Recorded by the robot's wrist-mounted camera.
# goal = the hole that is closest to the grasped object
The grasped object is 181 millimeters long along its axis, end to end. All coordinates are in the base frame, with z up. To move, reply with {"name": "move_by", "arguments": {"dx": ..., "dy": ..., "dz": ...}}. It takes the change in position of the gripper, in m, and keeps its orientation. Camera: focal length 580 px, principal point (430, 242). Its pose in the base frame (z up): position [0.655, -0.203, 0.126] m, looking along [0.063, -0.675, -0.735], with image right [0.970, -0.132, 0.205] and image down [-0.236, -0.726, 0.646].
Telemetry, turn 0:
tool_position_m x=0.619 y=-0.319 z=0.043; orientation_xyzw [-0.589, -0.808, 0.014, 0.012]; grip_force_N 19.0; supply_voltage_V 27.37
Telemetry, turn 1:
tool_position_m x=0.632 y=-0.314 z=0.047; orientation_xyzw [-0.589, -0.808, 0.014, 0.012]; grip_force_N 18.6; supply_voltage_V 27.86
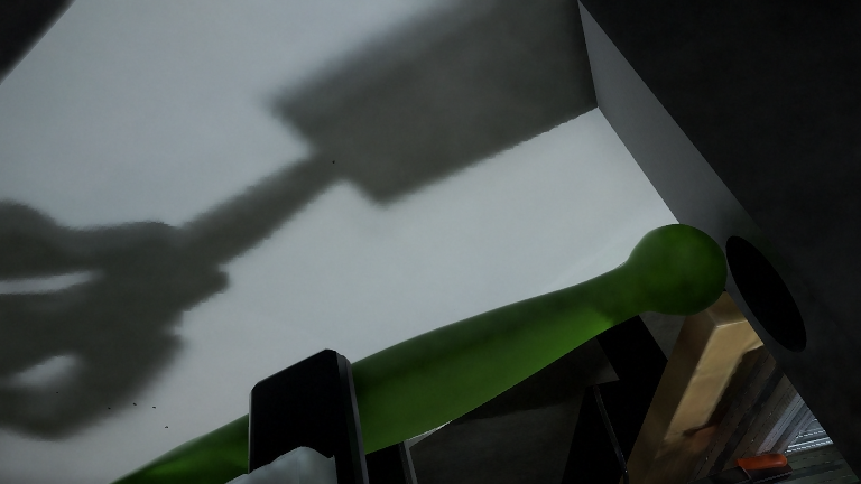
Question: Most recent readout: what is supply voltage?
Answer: 27.86 V
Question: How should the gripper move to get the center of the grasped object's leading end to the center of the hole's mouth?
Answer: {"name": "move_by", "arguments": {"dx": 0.003, "dy": -0.003, "dz": 0.009}}
